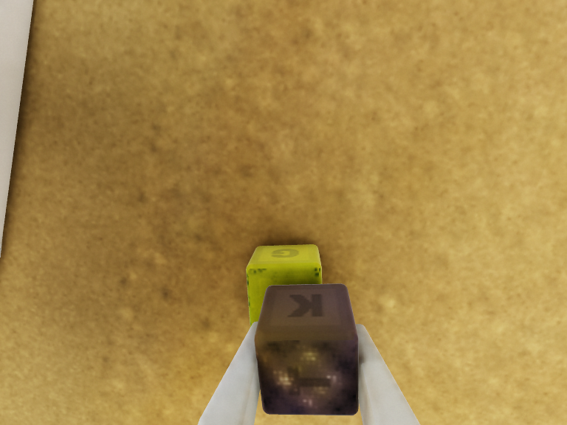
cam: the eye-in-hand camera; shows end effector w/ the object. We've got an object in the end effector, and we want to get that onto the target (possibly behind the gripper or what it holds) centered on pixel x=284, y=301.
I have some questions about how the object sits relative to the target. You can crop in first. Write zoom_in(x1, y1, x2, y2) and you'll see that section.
zoom_in(170, 185, 410, 425)
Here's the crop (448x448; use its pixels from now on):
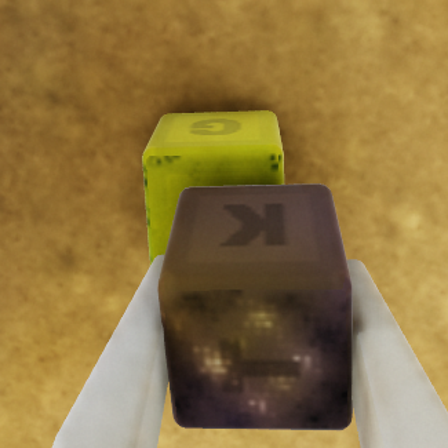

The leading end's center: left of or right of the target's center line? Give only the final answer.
right

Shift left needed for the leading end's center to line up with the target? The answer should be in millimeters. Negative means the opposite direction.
11.2

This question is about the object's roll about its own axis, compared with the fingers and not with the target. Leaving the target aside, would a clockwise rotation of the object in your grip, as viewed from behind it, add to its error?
No

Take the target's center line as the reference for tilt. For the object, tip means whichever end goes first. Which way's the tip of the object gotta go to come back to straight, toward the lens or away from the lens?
Away

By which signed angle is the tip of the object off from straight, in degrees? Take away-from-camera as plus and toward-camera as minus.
-8°

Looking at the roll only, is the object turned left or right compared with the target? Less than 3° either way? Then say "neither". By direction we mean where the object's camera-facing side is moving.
neither

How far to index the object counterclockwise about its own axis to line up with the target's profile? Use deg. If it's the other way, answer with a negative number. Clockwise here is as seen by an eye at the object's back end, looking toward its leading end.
-1

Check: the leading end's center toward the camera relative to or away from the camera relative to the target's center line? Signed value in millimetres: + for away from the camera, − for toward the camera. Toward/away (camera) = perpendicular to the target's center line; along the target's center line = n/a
4.7

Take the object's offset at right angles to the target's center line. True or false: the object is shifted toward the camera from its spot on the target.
False

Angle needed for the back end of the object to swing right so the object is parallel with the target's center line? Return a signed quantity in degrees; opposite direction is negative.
1

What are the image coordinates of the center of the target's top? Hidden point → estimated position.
[214, 217]

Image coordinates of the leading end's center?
[257, 245]

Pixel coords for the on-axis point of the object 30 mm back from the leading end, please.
[257, 337]

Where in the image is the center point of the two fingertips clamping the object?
[257, 287]

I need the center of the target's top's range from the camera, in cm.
15.6 cm

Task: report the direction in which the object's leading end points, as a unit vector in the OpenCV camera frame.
[0.08, -0.30, 0.95]

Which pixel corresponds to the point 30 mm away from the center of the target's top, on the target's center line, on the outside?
[206, 283]

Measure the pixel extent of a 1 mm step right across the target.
3.9

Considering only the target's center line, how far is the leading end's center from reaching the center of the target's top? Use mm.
4.7 mm

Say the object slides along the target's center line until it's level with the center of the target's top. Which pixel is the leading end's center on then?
[257, 236]

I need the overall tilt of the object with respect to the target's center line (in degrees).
8°
